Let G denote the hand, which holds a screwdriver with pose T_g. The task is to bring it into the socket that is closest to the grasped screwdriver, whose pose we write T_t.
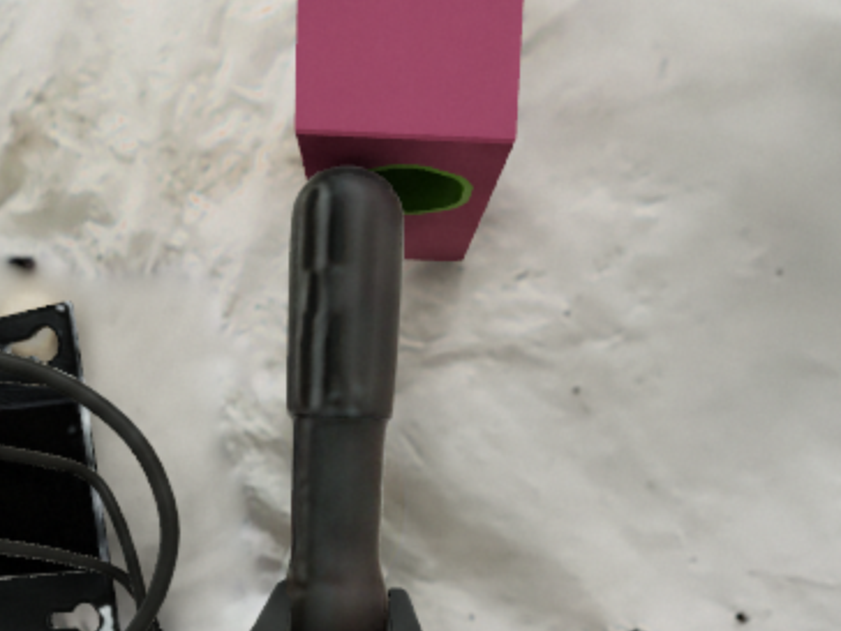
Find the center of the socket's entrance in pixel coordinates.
(406, 191)
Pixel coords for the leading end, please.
(349, 174)
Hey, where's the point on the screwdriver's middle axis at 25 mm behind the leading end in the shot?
(345, 321)
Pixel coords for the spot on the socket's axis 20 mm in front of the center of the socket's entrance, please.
(402, 298)
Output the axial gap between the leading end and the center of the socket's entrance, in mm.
2
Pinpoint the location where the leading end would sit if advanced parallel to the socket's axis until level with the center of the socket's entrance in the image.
(350, 161)
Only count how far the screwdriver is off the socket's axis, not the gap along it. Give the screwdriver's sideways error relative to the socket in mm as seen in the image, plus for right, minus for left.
-10 mm
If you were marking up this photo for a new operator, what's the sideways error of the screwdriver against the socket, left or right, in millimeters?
Left, 10 mm
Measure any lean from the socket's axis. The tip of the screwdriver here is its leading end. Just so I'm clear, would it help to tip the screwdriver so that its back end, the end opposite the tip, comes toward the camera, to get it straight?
Yes
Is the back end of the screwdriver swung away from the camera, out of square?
Yes
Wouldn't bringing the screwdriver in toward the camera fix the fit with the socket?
No
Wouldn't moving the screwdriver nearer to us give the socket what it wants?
No
